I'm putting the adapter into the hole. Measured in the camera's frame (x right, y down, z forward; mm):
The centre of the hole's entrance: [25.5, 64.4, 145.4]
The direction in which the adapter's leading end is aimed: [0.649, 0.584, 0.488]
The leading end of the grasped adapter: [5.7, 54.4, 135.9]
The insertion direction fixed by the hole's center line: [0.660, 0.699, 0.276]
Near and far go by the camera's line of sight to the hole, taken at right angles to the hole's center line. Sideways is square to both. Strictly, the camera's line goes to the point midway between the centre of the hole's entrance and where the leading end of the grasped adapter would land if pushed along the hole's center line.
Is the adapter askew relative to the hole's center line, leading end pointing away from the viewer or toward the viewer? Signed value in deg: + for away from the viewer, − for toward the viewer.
11.9

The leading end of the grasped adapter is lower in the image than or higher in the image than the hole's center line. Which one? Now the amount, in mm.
Lower, 8.1 mm

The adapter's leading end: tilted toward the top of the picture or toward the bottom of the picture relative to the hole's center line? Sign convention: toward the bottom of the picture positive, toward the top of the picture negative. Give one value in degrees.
-7.1

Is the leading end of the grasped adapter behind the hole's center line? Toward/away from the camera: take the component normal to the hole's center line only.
No
